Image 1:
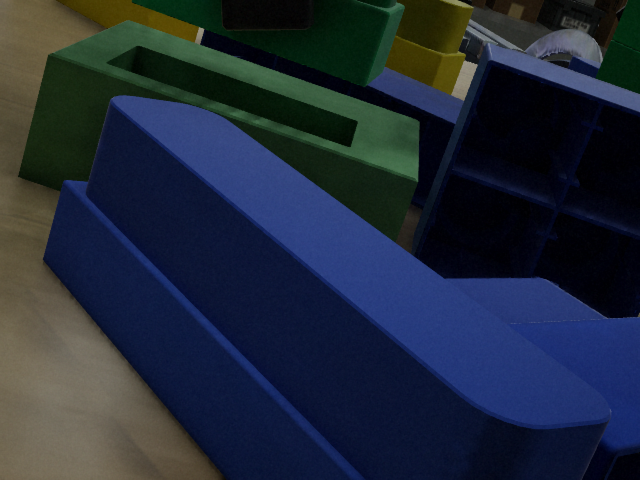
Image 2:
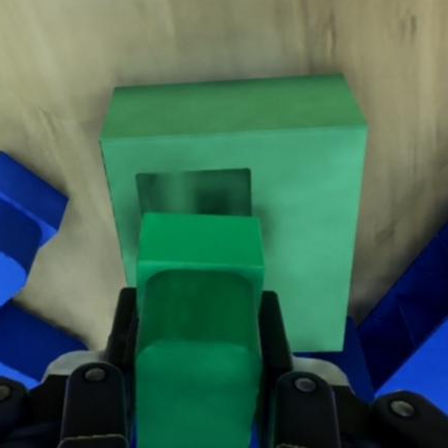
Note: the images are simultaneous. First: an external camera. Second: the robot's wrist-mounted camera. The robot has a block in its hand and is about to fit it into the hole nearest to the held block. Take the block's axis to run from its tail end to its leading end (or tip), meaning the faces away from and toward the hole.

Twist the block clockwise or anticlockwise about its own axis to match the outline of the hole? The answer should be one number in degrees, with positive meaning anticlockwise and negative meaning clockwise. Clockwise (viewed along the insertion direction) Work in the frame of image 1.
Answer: 6

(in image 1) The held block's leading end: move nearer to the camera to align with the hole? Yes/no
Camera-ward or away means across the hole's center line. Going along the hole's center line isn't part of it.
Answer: No

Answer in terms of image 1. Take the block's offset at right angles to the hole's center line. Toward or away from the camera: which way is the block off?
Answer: Toward the camera

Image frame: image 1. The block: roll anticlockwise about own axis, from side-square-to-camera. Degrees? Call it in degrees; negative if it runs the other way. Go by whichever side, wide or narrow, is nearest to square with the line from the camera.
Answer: -12

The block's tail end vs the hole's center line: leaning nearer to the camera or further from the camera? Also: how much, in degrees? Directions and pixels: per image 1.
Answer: 0°
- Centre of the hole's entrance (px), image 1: (238, 93)
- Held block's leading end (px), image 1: (261, 38)
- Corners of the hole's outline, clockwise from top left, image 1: (104, 63), (138, 45), (358, 121), (350, 147)
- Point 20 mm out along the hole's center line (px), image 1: (260, 21)
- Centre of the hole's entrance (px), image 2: (199, 254)
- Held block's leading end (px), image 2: (196, 296)
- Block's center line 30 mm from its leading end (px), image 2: (194, 387)
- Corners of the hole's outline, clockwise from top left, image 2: (134, 173), (250, 167), (254, 321), (158, 323)
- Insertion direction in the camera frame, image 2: [0.04, -0.54, 0.84]
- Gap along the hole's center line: 16.1 mm
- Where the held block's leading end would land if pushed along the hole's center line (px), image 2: (196, 257)
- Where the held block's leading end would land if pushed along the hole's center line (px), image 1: (243, 96)
